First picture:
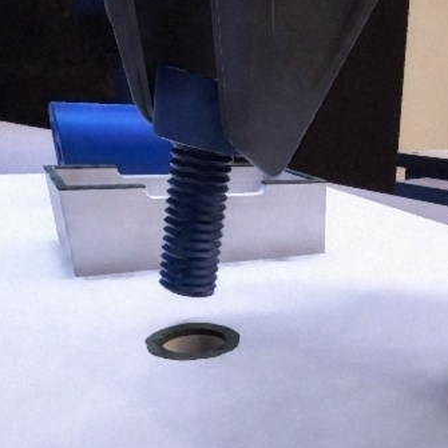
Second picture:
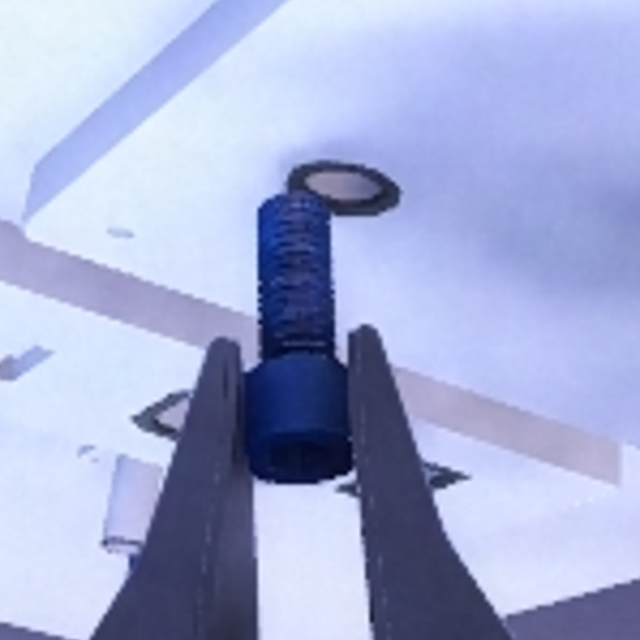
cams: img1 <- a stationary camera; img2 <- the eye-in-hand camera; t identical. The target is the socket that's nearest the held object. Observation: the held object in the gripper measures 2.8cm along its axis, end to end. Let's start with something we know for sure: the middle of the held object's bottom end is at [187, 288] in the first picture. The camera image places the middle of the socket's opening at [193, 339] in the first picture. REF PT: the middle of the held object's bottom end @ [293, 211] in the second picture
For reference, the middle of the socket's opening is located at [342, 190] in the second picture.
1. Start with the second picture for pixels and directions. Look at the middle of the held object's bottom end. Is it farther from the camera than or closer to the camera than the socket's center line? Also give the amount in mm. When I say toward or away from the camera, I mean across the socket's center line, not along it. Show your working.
The second picture: leading end at [293, 211], socket at [342, 190]
The first picture: leading end at [187, 288], socket at [193, 339]
Let g be the gap along the axis, d the offset away from the second picture's camera, and s the offset to the right in the second picture
s ≈ -5.1 mm
In the second picture it looks 2.9 mm out along the axis: 0.89 g + 0.45 d + 0.01 s = 2.9
In the first picture it looks -0.2 mm across the axis (right is positive): -0.75 d + 0.66 s = -0.2
Solving: g = 5.5 mm, d = -4.2 mm
Final answer: 4.2 mm closer

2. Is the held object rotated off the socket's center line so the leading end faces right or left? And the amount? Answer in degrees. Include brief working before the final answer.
Leading end at [293, 211]
20 mm back along its center line: [299, 383]
If it were straight, that would be at [268, 391]
The difference has a component of 29.2 px right
At about 9.88 px/mm, that's 29.2 / 9.88 = 3.0 mm
Its rear end leans asin(3.0 / 20) = 9° that way, so its leading end points left
Final answer: 9° left

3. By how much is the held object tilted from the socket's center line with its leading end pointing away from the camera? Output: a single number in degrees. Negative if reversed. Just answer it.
7
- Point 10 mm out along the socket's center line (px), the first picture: [186, 271]
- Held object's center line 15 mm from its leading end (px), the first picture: [198, 183]
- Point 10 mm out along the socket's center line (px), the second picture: [333, 273]
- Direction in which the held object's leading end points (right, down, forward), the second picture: [-0.05, -0.73, 0.68]
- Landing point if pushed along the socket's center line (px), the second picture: [299, 166]
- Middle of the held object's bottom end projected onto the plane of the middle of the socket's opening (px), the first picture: [191, 323]

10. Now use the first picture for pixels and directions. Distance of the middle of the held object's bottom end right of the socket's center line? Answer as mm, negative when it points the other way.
-0.1
